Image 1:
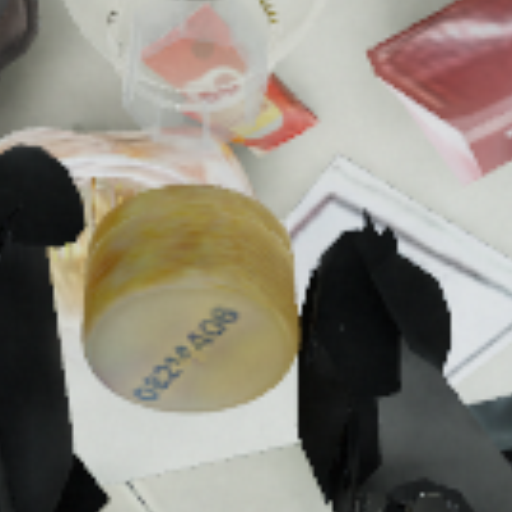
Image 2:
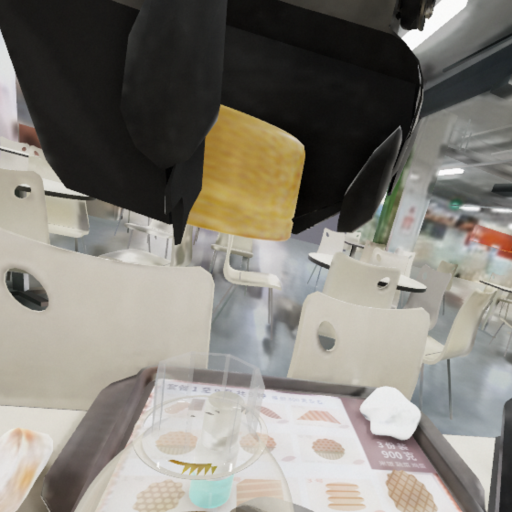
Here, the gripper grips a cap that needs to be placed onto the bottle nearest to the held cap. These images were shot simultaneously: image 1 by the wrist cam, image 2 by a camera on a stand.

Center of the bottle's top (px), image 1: [194, 94]
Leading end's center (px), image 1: [189, 260]
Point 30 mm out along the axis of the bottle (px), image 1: [192, 224]
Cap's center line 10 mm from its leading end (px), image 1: [190, 313]
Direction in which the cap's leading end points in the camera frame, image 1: [0.01, -0.76, 0.65]
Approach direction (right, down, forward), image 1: [0.03, -0.76, 0.65]
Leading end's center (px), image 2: [215, 219]
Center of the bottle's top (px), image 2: [213, 374]
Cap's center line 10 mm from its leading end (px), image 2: [222, 163]
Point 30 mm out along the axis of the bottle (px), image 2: [233, 239]
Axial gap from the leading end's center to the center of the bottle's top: 32 mm
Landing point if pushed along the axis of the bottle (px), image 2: [196, 367]
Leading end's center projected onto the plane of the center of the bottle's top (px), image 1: [192, 116]
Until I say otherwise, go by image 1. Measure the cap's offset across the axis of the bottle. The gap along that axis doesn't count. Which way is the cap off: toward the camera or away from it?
Away from the camera, 4 mm.
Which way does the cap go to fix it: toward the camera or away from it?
Toward the camera, 4 mm.
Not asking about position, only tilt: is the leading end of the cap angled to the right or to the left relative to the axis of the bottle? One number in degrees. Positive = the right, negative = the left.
-1
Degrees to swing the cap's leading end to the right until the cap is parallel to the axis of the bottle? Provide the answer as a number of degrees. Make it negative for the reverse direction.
1
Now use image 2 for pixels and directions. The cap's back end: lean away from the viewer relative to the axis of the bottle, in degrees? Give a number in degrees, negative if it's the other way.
-1
